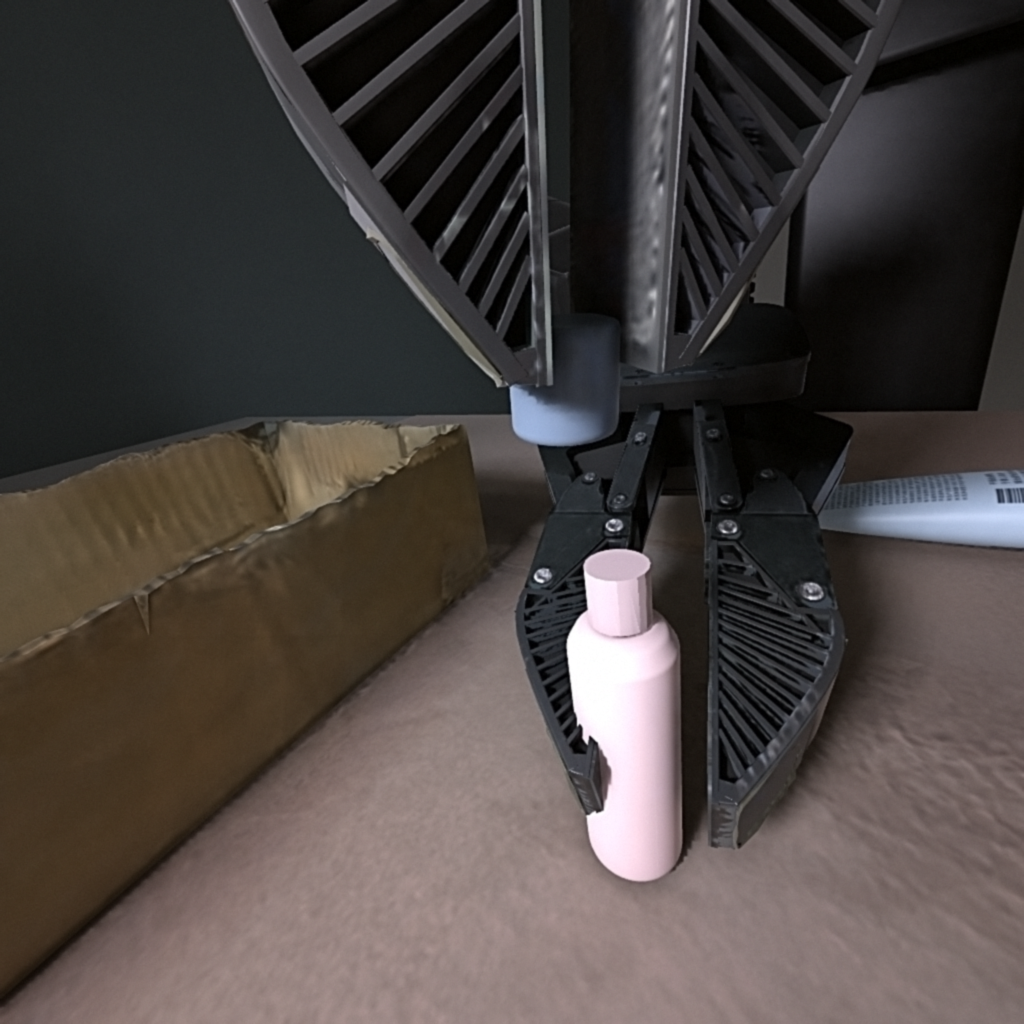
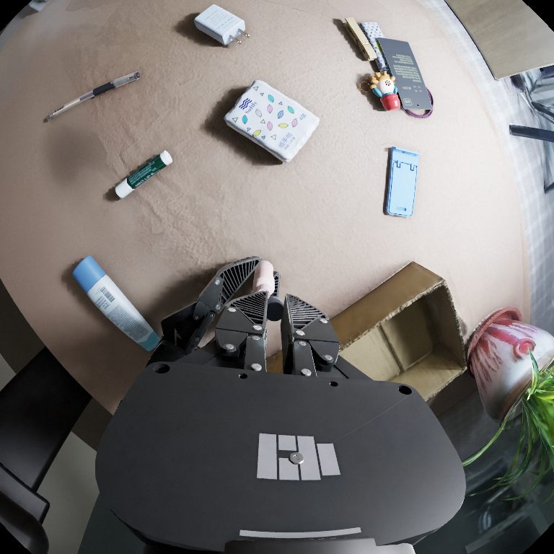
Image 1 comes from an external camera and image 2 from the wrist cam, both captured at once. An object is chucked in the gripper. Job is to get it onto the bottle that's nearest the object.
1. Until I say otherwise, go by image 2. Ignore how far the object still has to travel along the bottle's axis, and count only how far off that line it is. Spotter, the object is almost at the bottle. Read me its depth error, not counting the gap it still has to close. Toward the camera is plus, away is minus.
+1.9 mm
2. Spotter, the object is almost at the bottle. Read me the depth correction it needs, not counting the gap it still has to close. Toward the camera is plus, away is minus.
-1.9 mm
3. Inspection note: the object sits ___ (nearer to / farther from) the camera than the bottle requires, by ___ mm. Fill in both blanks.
Nearer to, 1.9 mm
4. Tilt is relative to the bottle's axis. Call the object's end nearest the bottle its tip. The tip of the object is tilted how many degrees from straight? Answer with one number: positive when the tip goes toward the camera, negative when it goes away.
-7°
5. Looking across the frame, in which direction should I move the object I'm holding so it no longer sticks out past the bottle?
To the left.
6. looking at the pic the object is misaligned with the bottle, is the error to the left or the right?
to the right
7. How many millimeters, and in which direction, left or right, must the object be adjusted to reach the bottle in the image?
8.6 mm, left
